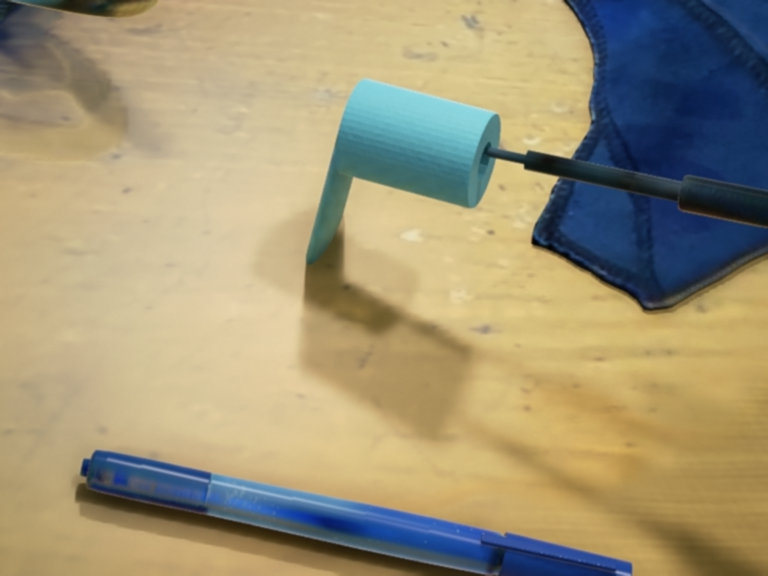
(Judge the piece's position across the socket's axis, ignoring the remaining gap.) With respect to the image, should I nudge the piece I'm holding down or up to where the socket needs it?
down

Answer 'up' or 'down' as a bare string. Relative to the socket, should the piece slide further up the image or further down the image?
down

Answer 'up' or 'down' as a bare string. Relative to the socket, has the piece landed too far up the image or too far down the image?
up

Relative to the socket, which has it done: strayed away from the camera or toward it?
toward

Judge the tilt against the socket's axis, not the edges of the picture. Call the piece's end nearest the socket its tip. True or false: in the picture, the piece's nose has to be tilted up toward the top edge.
True

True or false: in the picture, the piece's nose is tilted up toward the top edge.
False
